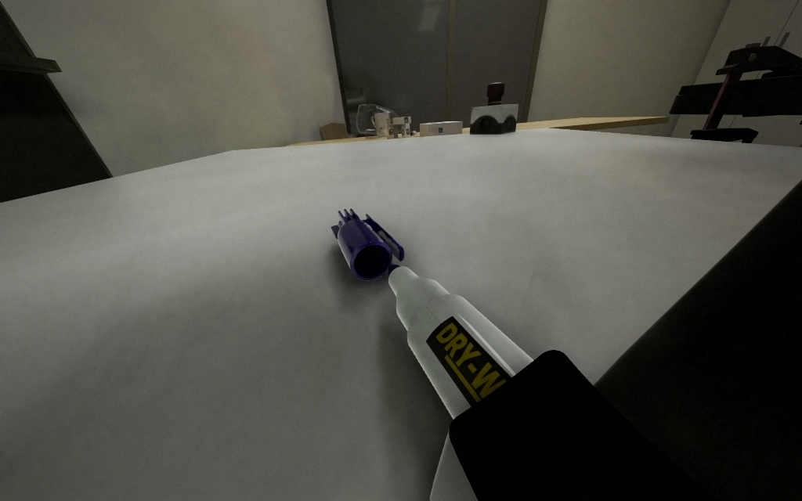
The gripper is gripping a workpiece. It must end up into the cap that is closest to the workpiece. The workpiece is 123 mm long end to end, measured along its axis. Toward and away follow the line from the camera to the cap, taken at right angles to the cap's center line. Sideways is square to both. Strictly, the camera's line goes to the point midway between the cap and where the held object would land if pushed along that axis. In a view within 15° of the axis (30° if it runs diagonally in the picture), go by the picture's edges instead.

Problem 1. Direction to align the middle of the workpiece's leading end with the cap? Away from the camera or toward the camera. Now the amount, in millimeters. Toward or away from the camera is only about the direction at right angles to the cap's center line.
Away, 2.3 mm

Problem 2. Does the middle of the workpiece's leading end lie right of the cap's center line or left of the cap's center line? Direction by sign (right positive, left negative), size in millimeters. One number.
4.0

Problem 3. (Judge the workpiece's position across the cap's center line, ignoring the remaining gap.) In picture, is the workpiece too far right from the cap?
Yes

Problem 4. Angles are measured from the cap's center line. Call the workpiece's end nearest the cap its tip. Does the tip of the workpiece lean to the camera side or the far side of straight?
It leans to the far side, by 4°.

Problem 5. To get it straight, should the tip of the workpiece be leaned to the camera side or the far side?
Lean it 4° to the camera side.

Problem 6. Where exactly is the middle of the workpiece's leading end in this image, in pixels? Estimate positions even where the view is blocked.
(390, 266)

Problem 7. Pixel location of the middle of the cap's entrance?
(372, 261)

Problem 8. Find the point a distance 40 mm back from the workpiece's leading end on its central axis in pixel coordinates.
(476, 369)

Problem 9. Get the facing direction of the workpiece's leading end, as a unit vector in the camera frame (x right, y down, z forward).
[-0.39, -0.38, 0.84]

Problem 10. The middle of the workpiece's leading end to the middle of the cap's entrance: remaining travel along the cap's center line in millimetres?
11.2 mm

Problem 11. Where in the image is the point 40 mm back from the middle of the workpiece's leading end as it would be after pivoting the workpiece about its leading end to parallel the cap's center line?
(478, 378)

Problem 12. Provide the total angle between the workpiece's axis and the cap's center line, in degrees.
4°
